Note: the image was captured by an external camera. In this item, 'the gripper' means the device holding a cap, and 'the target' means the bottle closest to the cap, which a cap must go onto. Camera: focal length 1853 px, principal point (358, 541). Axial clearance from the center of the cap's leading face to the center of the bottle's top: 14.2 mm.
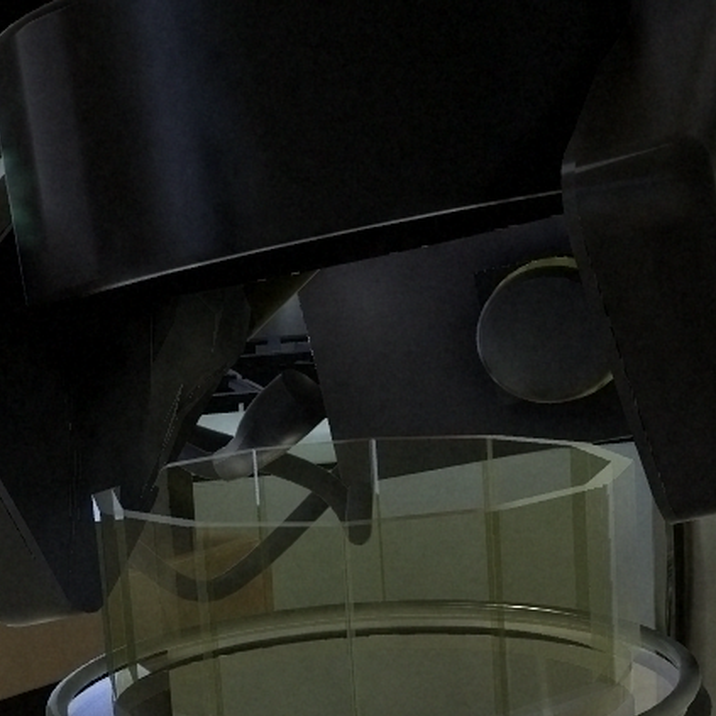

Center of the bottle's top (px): (359, 474)
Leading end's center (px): (350, 251)
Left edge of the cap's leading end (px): (34, 319)
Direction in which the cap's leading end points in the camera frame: [0.21, 0.97, 0.11]
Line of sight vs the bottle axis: 81°
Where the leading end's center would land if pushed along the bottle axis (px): (363, 474)
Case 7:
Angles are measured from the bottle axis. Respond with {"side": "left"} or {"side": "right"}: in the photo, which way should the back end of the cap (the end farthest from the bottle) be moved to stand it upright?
{"side": "right"}
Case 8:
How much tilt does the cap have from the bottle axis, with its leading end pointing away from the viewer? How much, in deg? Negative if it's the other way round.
-5
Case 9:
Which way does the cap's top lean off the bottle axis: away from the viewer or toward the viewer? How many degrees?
Away, 5°
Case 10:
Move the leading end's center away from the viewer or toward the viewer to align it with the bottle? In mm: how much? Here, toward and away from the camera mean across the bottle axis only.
Away, 0.2 mm
